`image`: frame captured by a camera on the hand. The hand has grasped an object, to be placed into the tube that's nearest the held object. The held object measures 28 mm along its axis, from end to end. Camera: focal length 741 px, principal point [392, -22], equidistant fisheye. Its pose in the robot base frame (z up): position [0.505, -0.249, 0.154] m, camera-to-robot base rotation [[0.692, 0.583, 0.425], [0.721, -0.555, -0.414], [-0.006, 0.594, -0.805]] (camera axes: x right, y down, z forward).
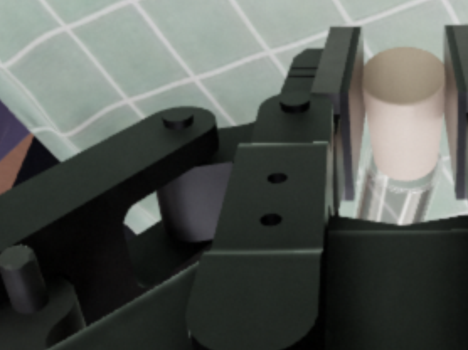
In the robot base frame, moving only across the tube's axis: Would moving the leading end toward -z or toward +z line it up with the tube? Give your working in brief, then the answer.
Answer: Move to the right ≈ -0.2 mm, along [0.78, 0.60, 0.20]
Move away from the viewer ≈ 1.6 mm, along [0.15, 0.13, -0.98]
z: -0.2 × 0.2 + 1.6 × -0.98 = -1.6 mm
Answer: -z

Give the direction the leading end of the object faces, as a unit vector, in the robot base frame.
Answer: [0.74, -0.67, 0.01]

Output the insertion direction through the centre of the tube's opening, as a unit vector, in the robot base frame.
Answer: [0.61, -0.79, -0.01]

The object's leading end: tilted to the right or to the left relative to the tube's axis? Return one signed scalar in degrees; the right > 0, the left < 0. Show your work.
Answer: Leading end at [405, 157]
20 mm back along its center line: [404, 99]
If it were straight, that would be at [420, 101]
The difference has a component of 15.8 px to the left
At about 4.5 px/mm, that's 15.8 / 4.5 = 3.5 mm
Its rear end leans asin(3.5 / 20) = 10° that way, so its leading end points to the right
Answer: 10

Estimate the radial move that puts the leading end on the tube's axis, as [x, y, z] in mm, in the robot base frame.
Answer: [0.1, 0.1, -1.6]

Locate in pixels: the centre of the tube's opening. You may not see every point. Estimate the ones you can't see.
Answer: [404, 159]

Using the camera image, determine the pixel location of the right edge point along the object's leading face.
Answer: [437, 161]

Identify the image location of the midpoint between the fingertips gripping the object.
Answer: [404, 79]

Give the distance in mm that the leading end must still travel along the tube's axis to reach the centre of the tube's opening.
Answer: 3.0 mm

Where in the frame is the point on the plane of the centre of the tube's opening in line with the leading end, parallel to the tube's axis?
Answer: [404, 164]
